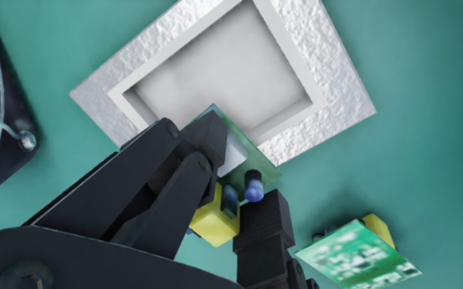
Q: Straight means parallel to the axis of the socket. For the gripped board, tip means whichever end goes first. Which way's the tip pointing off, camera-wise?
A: Toward the camera.
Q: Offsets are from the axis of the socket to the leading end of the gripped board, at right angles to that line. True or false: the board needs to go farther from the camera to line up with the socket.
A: False
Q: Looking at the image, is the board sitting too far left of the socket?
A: Yes
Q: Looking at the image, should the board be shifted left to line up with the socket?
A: No
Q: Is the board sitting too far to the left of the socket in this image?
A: Yes
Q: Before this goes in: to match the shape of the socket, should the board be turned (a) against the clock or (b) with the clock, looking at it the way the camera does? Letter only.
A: b
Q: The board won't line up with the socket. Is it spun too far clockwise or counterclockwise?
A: It's spun 6.9° too far counterclockwise.
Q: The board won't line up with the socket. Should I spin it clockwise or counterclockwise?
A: Spin it 6.9° clockwise.
